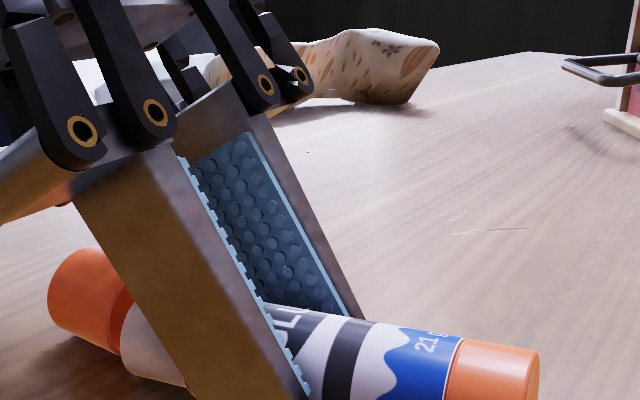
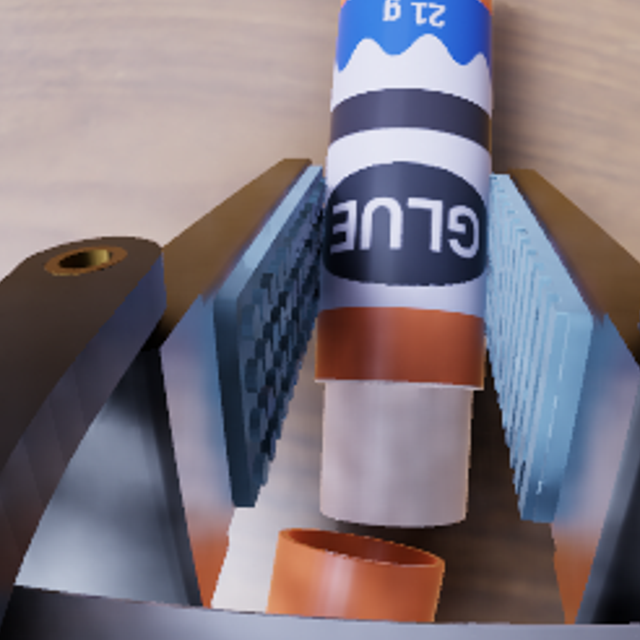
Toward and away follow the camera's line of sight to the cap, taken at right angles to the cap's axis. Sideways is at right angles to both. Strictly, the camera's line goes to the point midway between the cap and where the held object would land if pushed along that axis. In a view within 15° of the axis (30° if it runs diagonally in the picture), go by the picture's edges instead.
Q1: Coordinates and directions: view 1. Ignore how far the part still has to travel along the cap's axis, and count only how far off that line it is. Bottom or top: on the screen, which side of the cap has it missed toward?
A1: bottom

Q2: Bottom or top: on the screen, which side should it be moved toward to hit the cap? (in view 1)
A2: top

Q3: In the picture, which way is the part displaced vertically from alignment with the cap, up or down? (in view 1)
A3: Down

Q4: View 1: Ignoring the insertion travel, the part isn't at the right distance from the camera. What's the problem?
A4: It's too close to the camera.

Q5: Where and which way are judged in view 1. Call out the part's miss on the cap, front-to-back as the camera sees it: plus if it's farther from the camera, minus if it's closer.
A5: -1.3 mm

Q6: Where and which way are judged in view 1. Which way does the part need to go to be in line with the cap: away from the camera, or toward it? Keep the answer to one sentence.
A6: It needs to go away from the camera.

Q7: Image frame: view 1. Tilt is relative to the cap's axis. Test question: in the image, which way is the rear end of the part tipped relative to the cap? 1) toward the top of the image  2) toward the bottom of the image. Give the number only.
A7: 1

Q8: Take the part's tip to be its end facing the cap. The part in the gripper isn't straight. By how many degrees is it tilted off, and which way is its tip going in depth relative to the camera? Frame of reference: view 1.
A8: 4°, tip toward the camera
